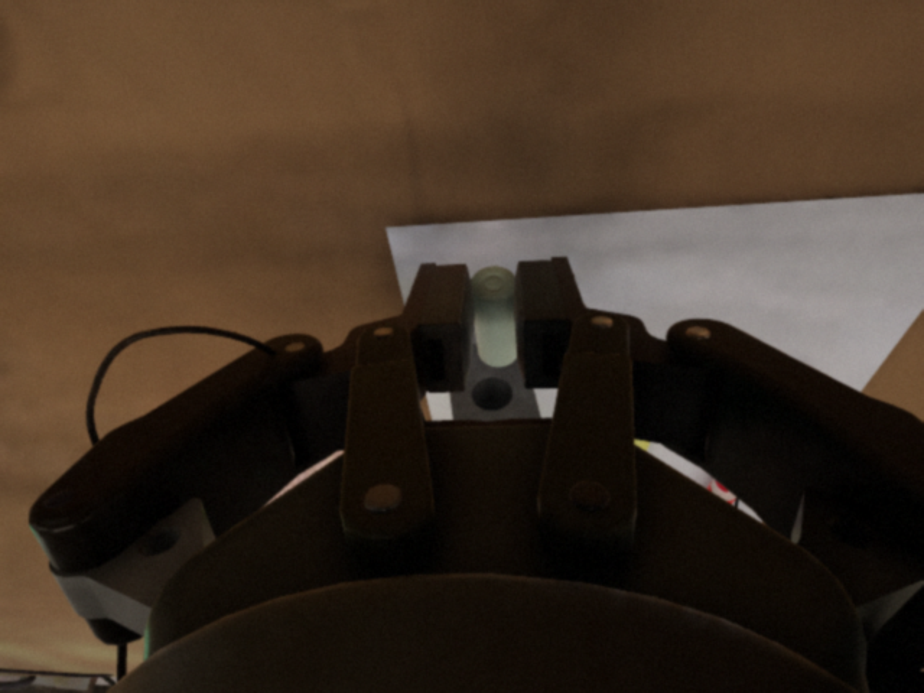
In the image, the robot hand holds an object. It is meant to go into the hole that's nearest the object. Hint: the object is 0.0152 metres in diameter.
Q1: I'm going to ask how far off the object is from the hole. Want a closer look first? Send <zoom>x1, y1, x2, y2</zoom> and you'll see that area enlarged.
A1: <zoom>380, 200, 640, 460</zoom>
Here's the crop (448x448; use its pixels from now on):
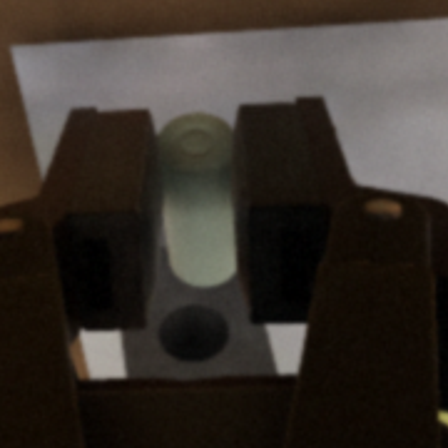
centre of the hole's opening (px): (193, 332)
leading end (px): (205, 257)
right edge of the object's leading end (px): (240, 254)
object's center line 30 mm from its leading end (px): (198, 170)
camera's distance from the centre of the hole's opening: 22.3 cm
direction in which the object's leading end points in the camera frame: [0.10, 0.55, 0.83]
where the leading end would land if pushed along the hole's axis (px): (209, 330)
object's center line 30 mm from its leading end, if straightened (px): (198, 154)
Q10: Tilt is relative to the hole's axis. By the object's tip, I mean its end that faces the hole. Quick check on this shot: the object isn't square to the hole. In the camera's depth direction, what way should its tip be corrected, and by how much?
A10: Toward the camera, 8°
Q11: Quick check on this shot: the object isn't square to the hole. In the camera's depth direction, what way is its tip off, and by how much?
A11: Away from the camera, 8°
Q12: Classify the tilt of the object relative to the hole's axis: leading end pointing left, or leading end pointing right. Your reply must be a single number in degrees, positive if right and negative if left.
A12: 1
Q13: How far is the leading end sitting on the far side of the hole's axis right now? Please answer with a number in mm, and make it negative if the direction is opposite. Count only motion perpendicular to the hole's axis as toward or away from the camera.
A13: 0.2
